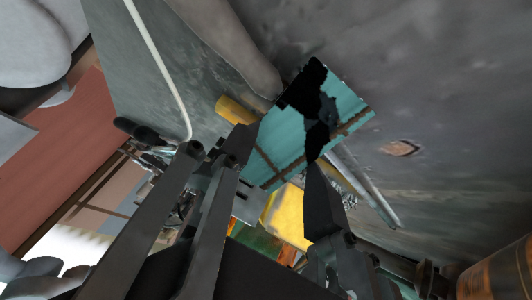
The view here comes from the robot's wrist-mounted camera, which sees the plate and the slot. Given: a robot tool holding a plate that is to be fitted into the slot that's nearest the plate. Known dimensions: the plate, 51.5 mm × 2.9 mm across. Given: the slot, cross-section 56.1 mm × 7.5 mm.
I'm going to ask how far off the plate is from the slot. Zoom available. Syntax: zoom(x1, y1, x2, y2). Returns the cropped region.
zoom(190, 50, 420, 280)
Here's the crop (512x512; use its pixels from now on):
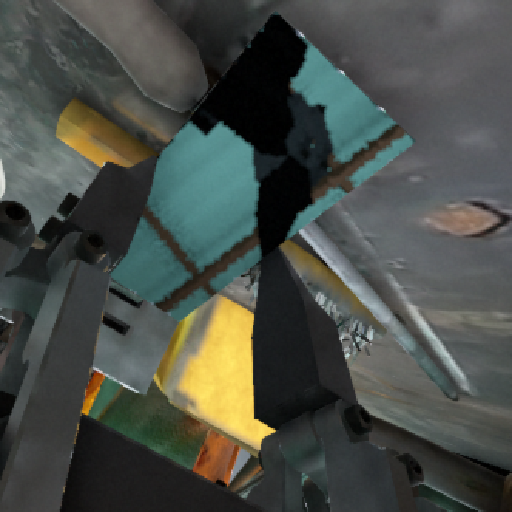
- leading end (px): (131, 288)
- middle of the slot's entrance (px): (92, 310)
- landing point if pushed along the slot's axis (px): (94, 314)
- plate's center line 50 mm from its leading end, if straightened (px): (169, 262)
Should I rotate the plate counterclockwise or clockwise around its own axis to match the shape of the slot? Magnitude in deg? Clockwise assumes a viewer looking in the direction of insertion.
clockwise, 1.2°
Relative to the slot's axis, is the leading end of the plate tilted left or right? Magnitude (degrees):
left, 17.9°
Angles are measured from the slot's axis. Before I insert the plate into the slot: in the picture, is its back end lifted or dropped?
Lifted
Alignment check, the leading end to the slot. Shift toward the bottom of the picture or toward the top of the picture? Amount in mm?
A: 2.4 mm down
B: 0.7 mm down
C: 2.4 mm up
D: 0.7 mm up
C
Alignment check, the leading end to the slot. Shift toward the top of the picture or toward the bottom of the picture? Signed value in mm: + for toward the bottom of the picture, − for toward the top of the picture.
-2.4
